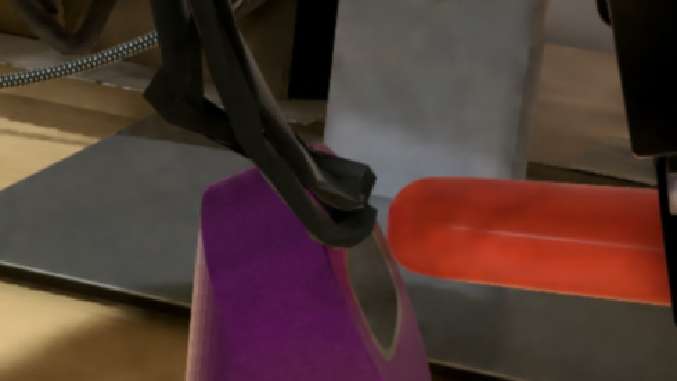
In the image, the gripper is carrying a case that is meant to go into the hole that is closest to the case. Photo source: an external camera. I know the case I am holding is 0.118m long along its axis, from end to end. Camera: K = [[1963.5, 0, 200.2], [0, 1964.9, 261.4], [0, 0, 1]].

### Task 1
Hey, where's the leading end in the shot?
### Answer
(388, 220)
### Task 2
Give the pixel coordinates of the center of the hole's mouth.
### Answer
(373, 283)
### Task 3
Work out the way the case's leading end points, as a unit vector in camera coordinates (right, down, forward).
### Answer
[-0.97, -0.10, 0.21]
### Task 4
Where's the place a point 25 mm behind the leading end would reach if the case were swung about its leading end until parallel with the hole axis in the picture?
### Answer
(492, 179)
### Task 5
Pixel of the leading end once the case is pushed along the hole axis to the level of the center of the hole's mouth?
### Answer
(370, 227)
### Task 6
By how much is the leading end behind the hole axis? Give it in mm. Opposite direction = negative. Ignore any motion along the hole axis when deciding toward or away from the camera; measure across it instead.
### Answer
19.7
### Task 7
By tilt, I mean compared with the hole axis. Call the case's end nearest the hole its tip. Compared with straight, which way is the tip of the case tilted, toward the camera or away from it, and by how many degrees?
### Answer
Toward the camera, 3°
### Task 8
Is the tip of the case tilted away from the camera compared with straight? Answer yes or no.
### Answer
no
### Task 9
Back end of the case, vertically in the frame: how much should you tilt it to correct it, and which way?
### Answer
27°, up
